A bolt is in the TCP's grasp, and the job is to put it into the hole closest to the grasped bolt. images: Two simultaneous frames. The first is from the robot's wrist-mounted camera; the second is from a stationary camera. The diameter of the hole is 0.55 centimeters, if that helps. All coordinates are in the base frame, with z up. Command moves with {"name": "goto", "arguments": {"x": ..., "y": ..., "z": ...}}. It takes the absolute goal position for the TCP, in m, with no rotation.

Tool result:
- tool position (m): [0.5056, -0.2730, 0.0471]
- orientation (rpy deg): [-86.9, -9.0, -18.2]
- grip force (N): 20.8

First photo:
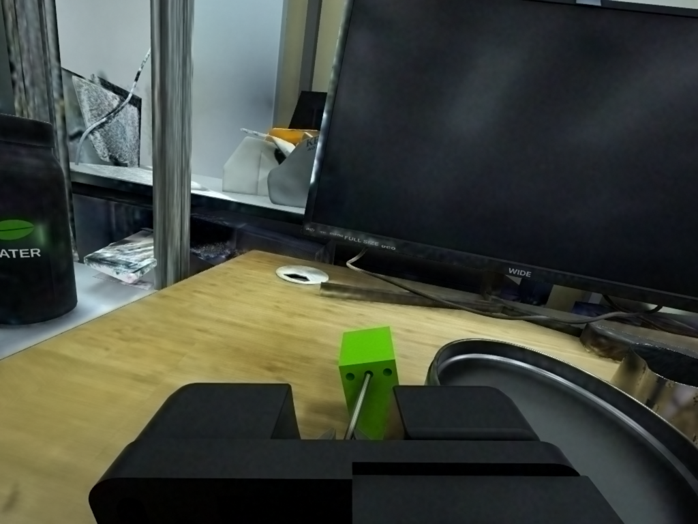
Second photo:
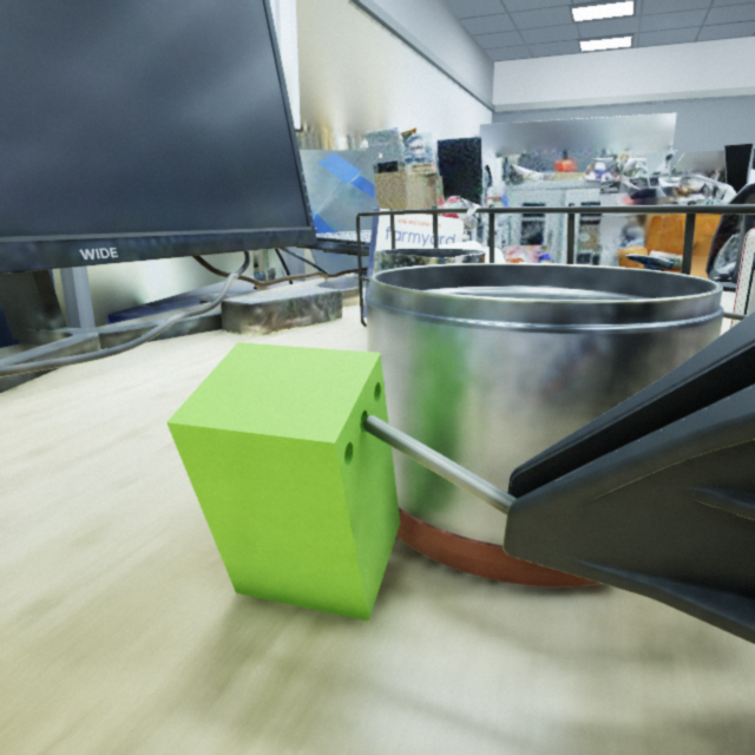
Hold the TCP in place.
{"name": "goto", "arguments": {"x": 0.5056, "y": -0.2730, "z": 0.0471}}
